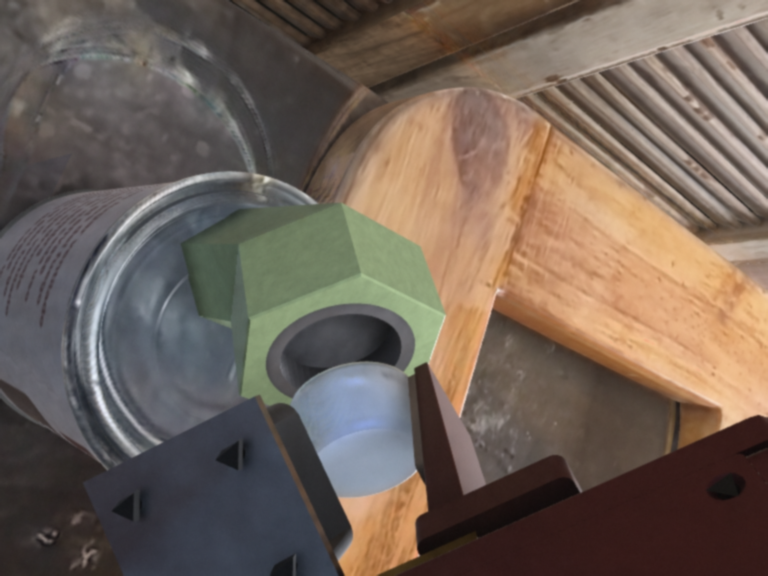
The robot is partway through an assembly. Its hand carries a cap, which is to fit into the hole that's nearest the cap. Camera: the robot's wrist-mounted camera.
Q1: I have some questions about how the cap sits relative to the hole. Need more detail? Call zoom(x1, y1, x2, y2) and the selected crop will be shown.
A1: zoom(200, 260, 460, 520)
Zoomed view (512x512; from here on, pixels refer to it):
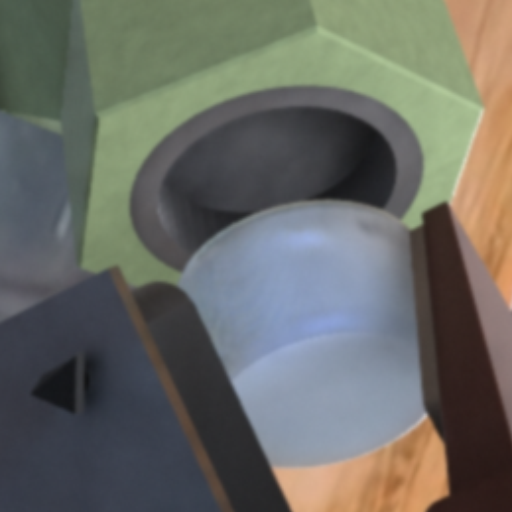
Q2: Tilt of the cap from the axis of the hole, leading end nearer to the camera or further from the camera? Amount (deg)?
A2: 0.8° further
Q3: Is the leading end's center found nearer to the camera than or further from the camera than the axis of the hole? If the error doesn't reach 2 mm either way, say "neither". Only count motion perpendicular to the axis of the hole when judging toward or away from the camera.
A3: nearer
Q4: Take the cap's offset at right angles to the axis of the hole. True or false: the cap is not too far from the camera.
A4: True
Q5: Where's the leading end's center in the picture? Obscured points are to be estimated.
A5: (300, 284)
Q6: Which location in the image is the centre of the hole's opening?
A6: (278, 191)
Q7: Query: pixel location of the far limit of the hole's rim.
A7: (295, 263)
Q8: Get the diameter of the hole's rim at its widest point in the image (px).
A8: 243
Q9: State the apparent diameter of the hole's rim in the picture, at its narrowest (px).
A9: 155
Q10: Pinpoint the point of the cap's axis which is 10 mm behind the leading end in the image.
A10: (315, 350)
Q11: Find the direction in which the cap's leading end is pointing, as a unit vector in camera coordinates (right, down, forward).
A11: [-0.21, -0.68, 0.70]
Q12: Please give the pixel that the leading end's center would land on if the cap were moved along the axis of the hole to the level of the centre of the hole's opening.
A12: (272, 165)
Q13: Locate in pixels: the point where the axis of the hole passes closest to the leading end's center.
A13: (306, 309)
